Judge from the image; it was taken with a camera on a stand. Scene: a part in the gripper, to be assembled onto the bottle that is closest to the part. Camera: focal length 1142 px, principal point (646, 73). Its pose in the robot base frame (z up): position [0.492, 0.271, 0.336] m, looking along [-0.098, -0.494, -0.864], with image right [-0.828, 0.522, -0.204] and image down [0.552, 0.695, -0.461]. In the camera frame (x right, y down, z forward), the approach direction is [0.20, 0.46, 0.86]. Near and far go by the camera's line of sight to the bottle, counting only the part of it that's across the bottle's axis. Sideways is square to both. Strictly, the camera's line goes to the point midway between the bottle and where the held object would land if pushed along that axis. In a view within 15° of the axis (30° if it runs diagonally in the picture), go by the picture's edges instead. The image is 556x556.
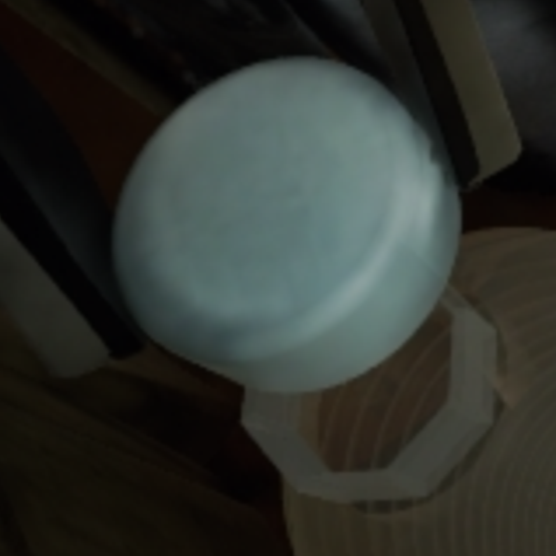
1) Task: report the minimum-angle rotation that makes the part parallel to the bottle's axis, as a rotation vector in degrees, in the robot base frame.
[-1, 1, 0]
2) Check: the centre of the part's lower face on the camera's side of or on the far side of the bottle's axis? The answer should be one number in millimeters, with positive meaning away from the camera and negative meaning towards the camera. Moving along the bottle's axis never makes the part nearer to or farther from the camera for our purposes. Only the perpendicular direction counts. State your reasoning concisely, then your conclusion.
Leading end at (319, 243), bottle at (353, 364)
Gap along the axis ≈ 4.1 mm
Pushed straight on, it lands at (337, 256)
Its miss has a component of 74.6 px away from the camera
Scale that way ≈ 8.57 px/mm
Offset = 74.6 / 8.57 = 8.7 mm
So: 8.7
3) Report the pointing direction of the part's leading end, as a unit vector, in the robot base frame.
[0.01, 0.01, -1.00]
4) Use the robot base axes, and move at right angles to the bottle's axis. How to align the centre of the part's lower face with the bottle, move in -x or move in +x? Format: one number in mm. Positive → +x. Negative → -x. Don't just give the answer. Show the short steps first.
Move down in the image ≈ 7.8 mm, along [0.90, 0.43, 0.00]
Move away from the camera ≈ -8.7 mm, along [0.43, -0.90, 0.00]
x: 7.8 × 0.9 + -8.7 × 0.43 = 3.3 mm
So: 3.3
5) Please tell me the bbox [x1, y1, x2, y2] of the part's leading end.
[180, 109, 461, 395]
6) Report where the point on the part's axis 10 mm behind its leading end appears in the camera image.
(270, 206)
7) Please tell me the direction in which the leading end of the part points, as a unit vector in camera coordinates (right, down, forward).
[0.20, 0.47, 0.86]
